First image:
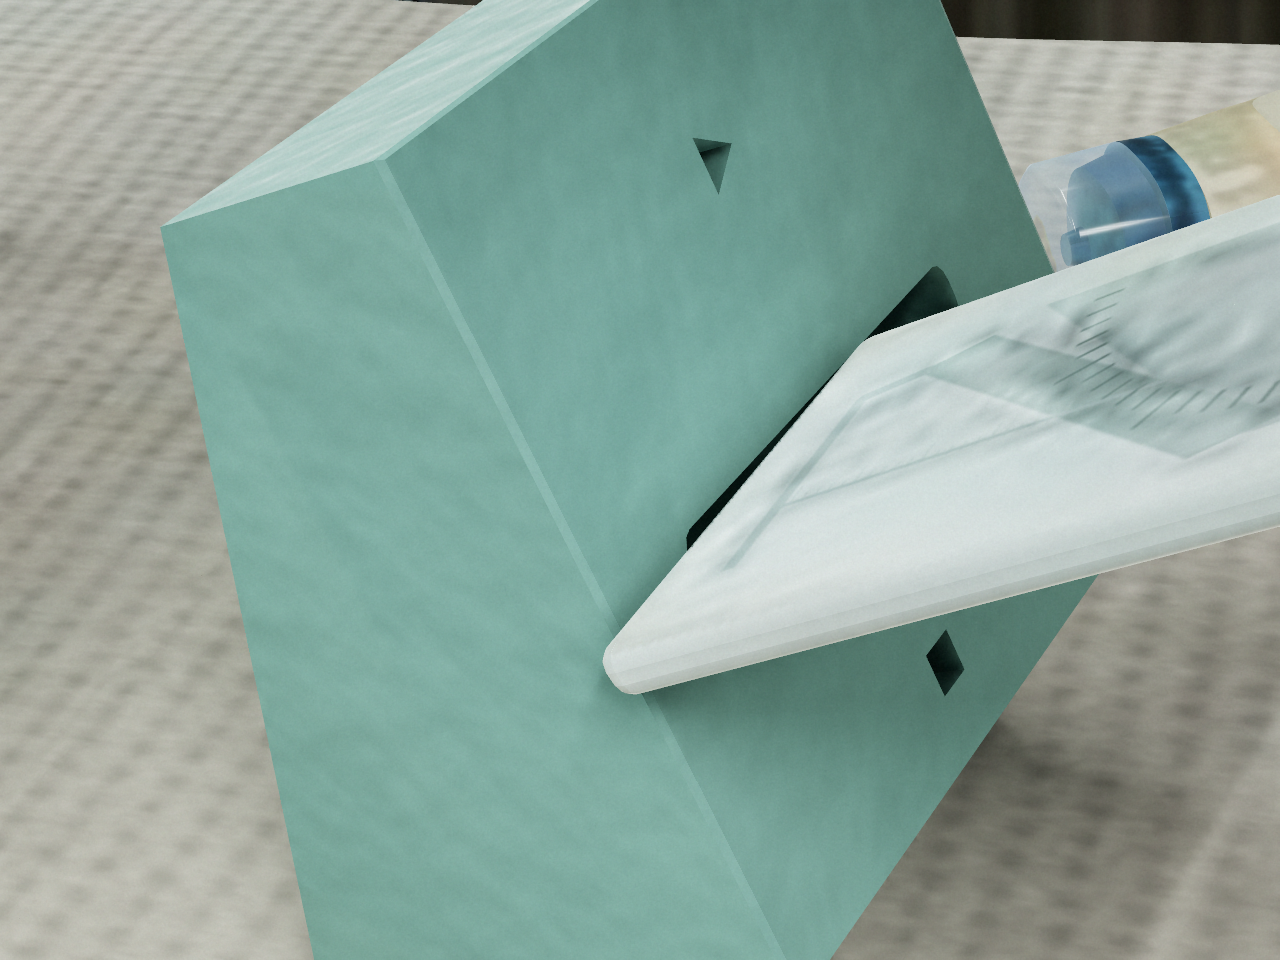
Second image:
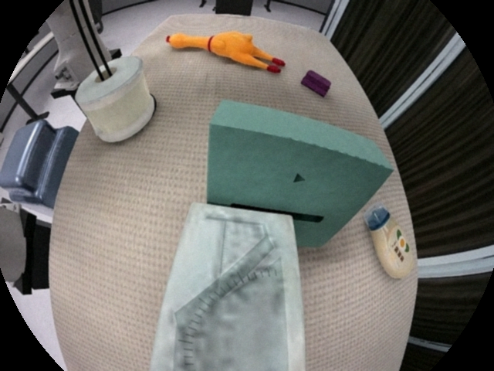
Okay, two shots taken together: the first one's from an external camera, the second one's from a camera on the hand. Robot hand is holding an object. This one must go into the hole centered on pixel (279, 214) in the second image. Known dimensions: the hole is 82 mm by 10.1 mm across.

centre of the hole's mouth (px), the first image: (833, 419)
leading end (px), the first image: (747, 507)
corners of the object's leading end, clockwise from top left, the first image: (859, 338), (881, 376), (617, 702), (589, 660)
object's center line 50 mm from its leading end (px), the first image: (1056, 413)
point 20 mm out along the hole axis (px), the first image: (952, 396)
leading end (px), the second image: (242, 210)
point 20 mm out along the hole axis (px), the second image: (280, 235)
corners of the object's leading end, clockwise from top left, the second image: (192, 200), (292, 214), (289, 219), (193, 206)
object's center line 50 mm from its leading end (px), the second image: (236, 271)
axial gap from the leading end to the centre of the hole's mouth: 4 mm
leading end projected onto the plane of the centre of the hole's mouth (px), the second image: (242, 206)
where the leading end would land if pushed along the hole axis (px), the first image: (721, 511)
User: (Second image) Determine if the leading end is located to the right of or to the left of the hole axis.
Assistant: left
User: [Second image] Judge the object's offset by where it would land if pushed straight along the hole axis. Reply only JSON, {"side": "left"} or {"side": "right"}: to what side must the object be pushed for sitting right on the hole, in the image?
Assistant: {"side": "right"}
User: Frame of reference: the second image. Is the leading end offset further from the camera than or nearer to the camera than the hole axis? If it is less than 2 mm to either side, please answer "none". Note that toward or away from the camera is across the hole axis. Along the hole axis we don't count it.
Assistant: nearer
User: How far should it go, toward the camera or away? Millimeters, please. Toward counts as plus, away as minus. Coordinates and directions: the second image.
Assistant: -10 mm
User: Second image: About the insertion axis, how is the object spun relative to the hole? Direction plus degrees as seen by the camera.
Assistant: CCW 2°
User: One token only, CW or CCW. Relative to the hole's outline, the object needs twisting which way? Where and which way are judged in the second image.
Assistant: CW
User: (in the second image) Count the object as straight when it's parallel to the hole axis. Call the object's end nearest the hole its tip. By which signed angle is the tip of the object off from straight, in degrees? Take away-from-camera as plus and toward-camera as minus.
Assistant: +6°
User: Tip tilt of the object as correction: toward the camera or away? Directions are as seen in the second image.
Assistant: As correction, the tip should be tilted 6° toward the camera.
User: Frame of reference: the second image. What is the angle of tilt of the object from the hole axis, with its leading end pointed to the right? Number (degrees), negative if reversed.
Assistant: -1
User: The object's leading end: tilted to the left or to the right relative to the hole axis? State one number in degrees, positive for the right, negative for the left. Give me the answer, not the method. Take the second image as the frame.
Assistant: -1
